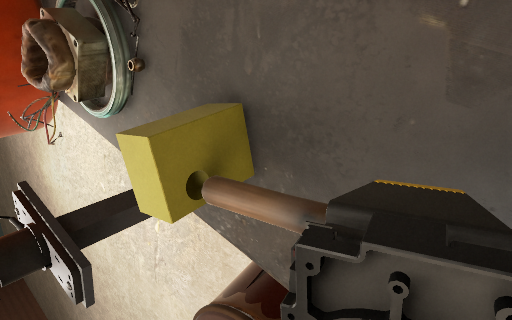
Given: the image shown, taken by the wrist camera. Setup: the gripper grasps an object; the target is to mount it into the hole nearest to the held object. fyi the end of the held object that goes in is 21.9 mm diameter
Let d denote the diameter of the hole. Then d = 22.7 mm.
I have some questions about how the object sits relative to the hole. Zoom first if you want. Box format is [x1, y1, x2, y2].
[150, 130, 280, 260]
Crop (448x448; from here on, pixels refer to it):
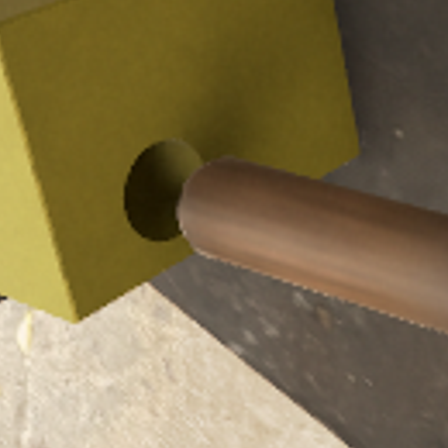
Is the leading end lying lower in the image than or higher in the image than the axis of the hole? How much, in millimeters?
Lower, 0.3 mm
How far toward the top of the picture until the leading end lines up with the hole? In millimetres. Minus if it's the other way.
0.3
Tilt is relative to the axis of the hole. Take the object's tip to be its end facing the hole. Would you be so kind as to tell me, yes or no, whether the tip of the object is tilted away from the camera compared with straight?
No
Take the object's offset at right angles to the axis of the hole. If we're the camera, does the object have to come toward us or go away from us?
toward us
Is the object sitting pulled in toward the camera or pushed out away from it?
Pushed out away from the camera, 5.4 mm.
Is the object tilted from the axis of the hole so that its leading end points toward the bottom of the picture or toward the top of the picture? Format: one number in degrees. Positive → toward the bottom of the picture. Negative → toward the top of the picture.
-2
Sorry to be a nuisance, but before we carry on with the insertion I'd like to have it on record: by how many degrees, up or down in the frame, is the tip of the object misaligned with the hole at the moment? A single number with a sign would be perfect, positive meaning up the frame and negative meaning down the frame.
+2°
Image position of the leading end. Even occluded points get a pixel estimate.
(205, 201)
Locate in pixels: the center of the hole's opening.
(166, 190)
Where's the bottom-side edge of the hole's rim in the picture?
(152, 241)
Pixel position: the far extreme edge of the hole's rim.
(204, 199)
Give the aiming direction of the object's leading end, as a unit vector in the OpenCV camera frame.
[-0.79, -0.16, 0.60]
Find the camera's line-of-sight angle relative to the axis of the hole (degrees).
40°
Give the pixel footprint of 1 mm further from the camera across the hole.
3.5
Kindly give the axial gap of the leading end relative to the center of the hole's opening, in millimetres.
7.1 mm
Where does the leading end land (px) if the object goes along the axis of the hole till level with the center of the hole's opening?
(184, 196)
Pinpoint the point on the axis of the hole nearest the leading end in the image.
(187, 195)
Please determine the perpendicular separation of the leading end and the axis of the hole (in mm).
5.5 mm
